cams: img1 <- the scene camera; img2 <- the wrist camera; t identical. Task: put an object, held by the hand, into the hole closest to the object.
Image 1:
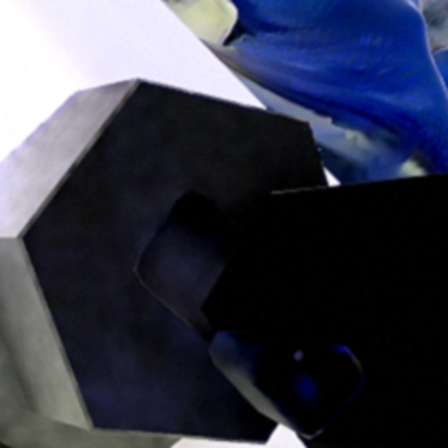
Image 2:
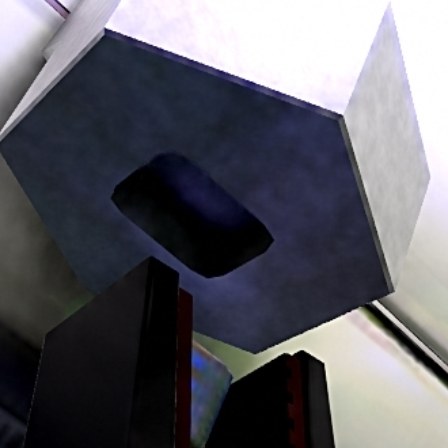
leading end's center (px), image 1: (263, 351)
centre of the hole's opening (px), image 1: (206, 268)
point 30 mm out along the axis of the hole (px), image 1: (311, 273)
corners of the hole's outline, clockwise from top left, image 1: (190, 180), (281, 266), (221, 354), (125, 271)
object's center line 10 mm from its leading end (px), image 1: (296, 368)
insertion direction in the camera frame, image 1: [-0.56, -0.05, 0.83]
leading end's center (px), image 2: (172, 347)
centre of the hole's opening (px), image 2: (191, 218)
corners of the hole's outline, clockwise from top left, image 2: (101, 196), (170, 142), (283, 241), (208, 284)
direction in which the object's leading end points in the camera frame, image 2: [0.36, -0.86, 0.37]
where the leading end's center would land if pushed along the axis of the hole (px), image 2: (204, 277)
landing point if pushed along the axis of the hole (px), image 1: (217, 345)
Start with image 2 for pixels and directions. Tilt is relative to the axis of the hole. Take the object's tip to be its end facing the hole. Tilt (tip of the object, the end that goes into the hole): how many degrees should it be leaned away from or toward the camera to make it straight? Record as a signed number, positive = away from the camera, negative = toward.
9.2°
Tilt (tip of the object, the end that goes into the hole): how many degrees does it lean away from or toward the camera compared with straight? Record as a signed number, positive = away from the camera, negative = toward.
-9.2°
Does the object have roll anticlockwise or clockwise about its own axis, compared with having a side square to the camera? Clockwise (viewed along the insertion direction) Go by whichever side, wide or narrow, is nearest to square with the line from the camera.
clockwise
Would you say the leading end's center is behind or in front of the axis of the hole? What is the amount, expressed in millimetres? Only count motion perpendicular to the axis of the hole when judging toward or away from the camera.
10.9 mm behind
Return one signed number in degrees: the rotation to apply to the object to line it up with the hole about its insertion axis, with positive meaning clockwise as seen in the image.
-4.9
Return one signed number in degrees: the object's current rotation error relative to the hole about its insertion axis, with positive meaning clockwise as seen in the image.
4.9
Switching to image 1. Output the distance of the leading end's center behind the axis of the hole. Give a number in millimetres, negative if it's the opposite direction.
3.4
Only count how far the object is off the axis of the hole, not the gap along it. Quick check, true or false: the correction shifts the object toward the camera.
True
